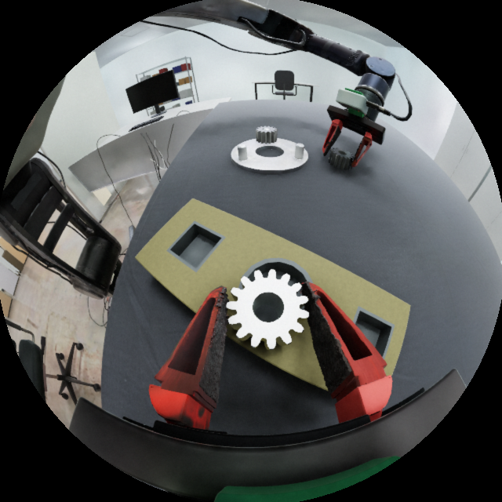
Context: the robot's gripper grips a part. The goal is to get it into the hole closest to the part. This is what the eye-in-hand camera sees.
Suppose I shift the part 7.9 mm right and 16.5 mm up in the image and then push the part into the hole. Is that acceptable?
Yes. It's already straight, so go ahead.
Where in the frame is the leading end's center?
(265, 316)
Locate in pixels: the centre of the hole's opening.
(277, 291)
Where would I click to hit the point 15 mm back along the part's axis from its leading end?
(267, 311)
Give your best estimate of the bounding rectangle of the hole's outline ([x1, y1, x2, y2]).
[243, 261, 309, 325]
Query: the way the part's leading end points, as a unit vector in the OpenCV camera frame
[0.03, 0.53, 0.85]
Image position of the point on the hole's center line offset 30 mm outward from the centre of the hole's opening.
(281, 272)
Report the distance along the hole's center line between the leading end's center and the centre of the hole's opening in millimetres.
0.8 mm
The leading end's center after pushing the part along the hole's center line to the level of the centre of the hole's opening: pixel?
(265, 316)
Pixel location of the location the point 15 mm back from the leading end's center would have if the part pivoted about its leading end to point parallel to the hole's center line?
(266, 311)
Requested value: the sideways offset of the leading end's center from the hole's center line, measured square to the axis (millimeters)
18.3
